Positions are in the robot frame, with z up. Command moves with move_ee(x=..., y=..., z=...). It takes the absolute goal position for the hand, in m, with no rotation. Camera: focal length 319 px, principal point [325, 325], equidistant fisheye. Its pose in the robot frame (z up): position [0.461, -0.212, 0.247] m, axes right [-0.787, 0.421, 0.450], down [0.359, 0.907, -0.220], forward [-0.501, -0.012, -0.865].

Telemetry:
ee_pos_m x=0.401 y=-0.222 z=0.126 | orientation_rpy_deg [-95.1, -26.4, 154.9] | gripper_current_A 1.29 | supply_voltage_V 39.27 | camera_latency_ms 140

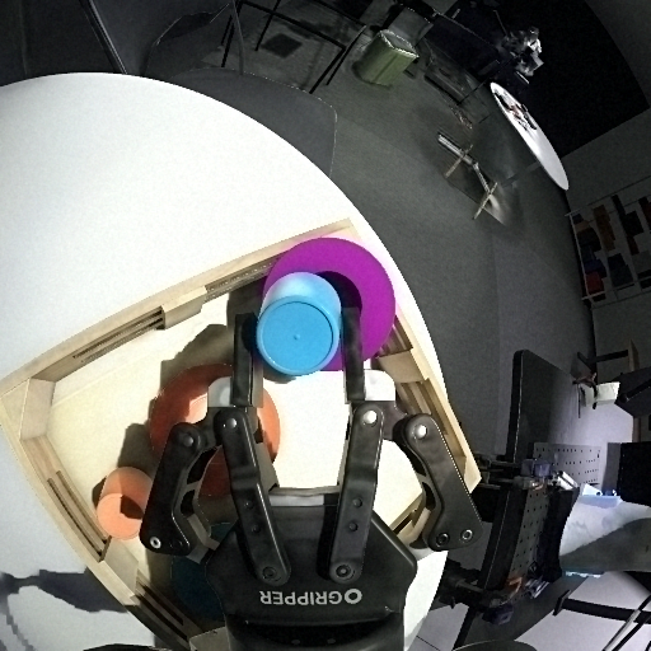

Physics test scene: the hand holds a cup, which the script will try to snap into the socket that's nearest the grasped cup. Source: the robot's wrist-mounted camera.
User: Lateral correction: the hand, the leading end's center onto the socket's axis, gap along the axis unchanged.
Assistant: move_ee(x=0.395, y=-0.218, z=0.131)
